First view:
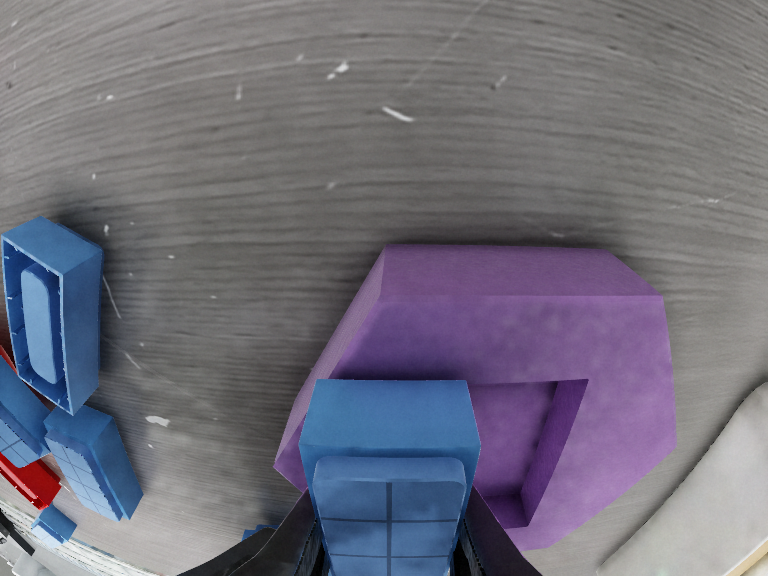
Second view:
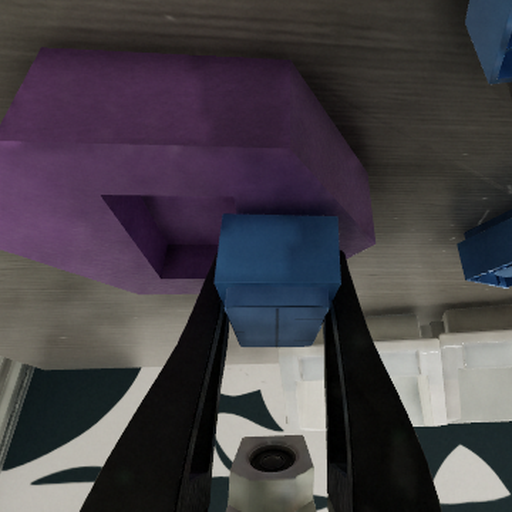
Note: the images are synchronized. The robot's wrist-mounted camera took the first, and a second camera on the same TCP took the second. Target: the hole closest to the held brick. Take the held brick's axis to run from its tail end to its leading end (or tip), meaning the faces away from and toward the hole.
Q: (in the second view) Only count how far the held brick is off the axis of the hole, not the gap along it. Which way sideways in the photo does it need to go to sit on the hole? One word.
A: left
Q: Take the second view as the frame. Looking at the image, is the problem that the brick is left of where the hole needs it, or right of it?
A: It's right of it.
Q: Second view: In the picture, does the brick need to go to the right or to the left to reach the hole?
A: It needs to go to the left.
